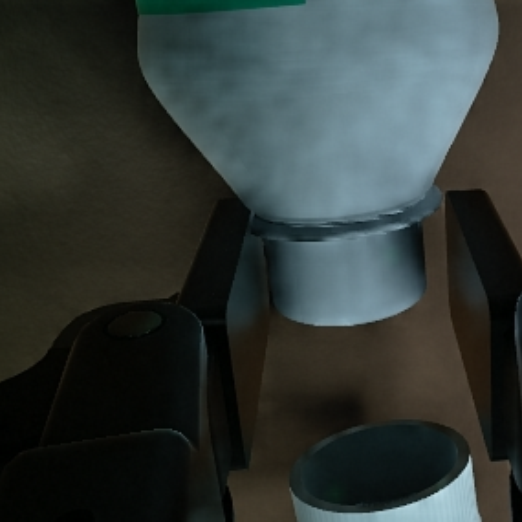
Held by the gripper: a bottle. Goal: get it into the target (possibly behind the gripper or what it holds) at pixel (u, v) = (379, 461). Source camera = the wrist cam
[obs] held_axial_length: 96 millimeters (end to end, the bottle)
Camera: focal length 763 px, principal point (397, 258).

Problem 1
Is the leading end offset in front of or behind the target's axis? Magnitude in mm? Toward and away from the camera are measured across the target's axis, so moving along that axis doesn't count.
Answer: 0 mm
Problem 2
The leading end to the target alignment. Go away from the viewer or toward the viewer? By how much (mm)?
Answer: 0 mm
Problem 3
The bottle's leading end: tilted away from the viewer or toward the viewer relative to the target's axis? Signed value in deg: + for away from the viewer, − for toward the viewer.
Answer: 8
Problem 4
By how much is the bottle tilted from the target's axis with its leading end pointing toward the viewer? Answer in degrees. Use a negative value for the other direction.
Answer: -8
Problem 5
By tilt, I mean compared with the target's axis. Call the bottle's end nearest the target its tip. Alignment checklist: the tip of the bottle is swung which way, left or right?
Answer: left
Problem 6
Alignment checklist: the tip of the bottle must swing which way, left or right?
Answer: right
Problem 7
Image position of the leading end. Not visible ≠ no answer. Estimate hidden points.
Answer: (350, 294)
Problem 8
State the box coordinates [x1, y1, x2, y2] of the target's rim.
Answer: [300, 424, 457, 505]
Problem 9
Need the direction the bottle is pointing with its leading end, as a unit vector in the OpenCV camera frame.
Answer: [0.09, 0.93, 0.36]
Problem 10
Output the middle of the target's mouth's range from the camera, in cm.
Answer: 12.9 cm
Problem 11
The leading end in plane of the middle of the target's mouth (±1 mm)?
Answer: no
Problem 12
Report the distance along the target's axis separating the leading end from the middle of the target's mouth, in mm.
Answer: 29 mm
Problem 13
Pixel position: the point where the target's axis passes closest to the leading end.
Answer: (350, 294)
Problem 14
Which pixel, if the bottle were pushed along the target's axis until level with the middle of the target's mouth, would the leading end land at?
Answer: (379, 460)
